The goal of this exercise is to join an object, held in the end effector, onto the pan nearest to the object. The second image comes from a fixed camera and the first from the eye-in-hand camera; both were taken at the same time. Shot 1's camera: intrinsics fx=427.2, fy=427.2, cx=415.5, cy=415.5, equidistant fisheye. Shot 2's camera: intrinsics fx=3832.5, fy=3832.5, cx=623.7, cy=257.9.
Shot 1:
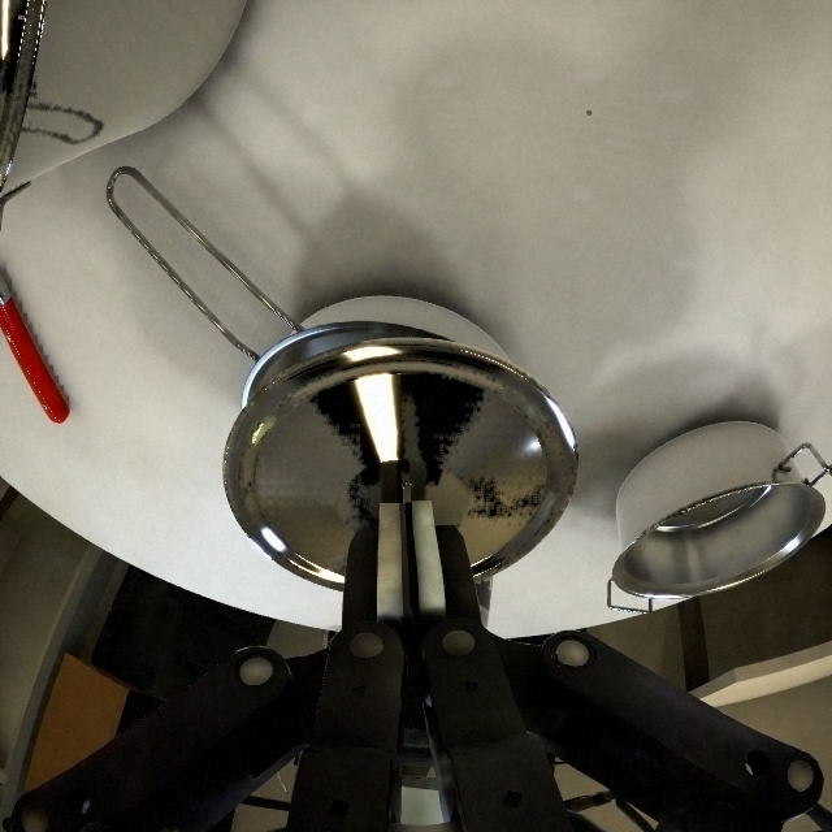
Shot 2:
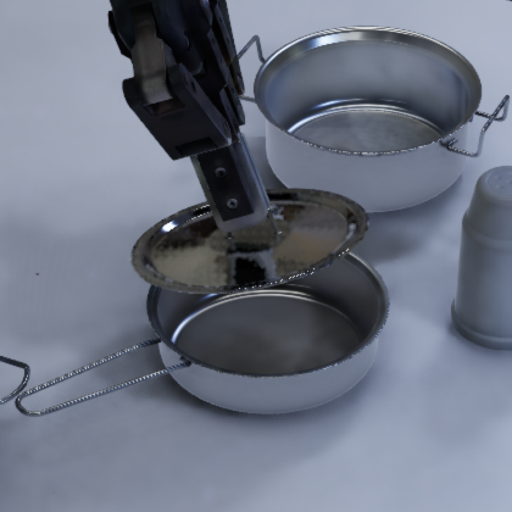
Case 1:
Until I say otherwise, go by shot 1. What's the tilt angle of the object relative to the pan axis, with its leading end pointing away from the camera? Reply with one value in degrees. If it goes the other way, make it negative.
12.1

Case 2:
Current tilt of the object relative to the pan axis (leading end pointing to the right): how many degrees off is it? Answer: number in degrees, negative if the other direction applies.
-9.9

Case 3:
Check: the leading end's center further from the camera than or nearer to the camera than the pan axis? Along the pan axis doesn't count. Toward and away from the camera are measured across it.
Nearer

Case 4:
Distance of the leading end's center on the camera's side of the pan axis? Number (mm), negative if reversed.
9

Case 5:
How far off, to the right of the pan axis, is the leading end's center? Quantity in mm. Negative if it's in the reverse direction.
12

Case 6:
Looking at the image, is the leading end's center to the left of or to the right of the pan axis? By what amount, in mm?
12 mm right
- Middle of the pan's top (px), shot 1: (384, 451)
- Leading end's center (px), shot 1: (414, 500)
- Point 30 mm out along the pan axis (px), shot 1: (365, 532)
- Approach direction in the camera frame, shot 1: [0.14, -0.71, 0.69]
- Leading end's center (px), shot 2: (253, 240)
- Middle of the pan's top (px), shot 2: (268, 302)
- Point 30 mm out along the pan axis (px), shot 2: (267, 243)
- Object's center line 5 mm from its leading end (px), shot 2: (251, 229)
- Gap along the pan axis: 22 mm
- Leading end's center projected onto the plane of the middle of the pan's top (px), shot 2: (253, 283)
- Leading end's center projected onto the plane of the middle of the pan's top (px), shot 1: (424, 442)

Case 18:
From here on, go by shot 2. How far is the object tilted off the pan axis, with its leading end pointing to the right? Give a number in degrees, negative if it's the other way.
9.3

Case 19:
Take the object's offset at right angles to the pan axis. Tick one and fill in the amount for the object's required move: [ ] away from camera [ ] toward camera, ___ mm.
Toward camera, 13 mm

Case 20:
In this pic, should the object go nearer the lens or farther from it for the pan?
Nearer

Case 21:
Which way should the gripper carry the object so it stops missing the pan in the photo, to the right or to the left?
It should carry it to the right.

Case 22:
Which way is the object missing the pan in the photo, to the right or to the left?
It's missing it to the left.
